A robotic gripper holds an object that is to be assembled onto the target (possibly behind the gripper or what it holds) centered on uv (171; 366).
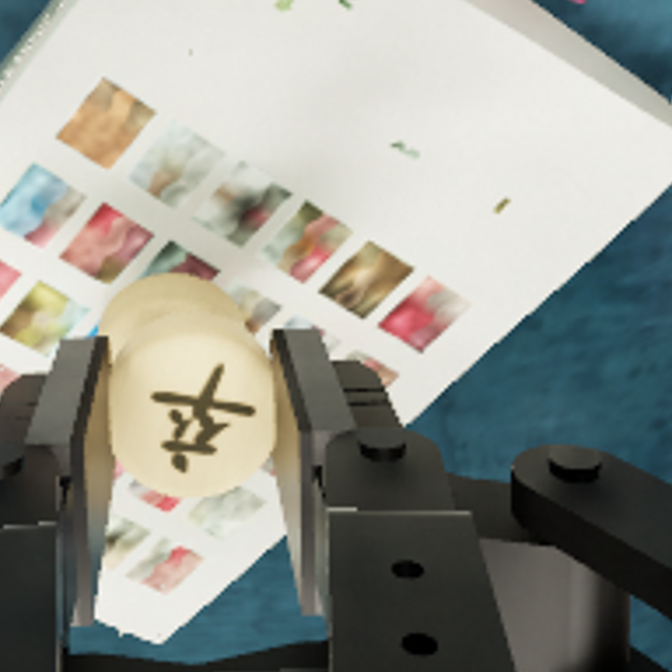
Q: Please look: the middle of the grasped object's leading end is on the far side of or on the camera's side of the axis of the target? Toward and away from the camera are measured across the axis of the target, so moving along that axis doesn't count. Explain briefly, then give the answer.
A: Leading end at [192, 390], target at [171, 366]
Gap along the axis ≈ 15.3 mm
Pushed straight on, it lands at [192, 326]
Its miss has a component of 39.7 px towards the camera
Scale that way ≈ 4.83 px/mm
Offset = 39.7 / 4.83 = 8.2 mm
=> Camera's side
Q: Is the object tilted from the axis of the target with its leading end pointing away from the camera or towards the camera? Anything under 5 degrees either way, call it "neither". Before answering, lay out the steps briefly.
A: Leading end at [192, 390]
10 mm back along its center line: [192, 417]
If it were straight, that would be at [191, 438]
The difference has a component of 18.0 px towards the camera
At about 5.37 px/mm, that's 18.0 / 5.37 = 3.4 mm
Its back end leans asin(3.4 / 10) = 20° that way, so its leading end points away from the camera
=> Away
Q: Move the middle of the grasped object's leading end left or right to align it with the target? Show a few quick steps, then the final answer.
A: Leading end at [192, 390], target at [171, 366]
Gap along the axis ≈ 15.3 mm
Pushed straight on, it lands at [192, 326]
Its miss has a component of 20.2 px right
Scale that way ≈ 6.11 px/mm
Offset = 20.2 / 6.11 = 3.3 mm
=> Left
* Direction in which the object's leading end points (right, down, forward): [-0.04, -0.13, 0.99]
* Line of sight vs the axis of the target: 40 degrees
